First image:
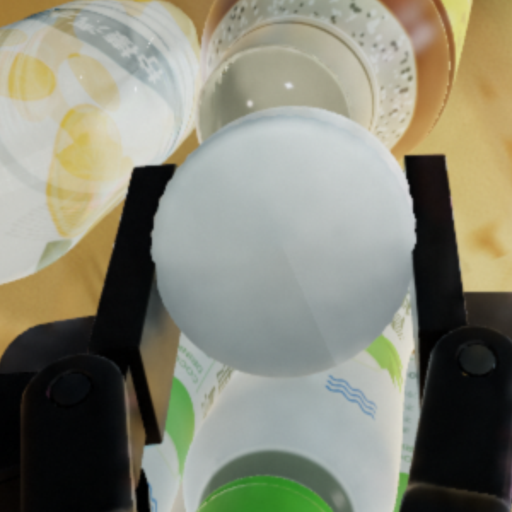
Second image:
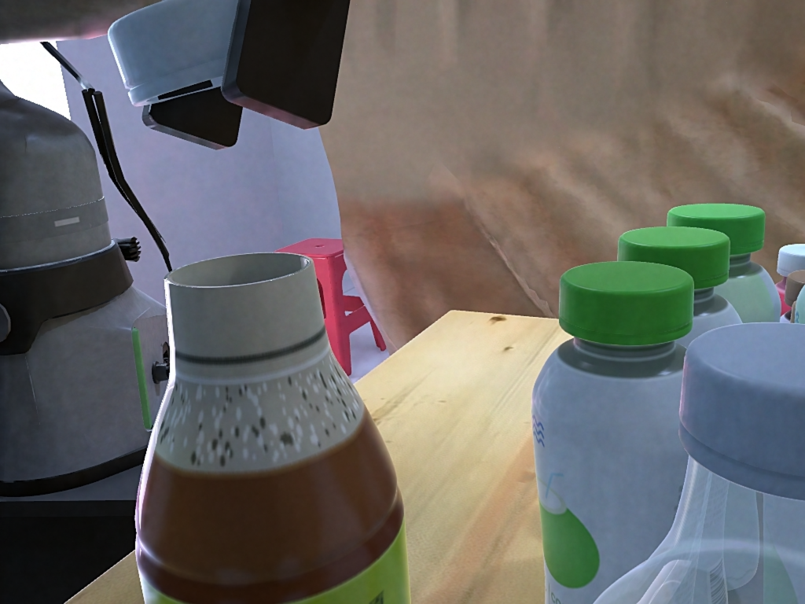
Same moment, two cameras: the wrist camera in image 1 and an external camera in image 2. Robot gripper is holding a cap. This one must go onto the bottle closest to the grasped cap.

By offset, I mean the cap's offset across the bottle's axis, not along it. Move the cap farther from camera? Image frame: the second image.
No
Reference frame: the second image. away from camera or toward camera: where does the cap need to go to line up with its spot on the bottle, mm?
toward camera, 13 mm
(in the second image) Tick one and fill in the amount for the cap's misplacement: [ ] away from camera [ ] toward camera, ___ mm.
Away from camera, 13 mm
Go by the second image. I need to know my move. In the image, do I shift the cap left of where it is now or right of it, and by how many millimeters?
Left of it, 1 mm
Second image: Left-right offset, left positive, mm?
-1 mm
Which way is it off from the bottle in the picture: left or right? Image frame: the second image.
Right
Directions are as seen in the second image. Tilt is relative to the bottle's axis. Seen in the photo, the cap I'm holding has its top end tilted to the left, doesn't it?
Yes
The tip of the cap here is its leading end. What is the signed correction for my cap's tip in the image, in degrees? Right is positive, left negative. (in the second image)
-12°
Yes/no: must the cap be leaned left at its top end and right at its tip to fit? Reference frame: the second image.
no
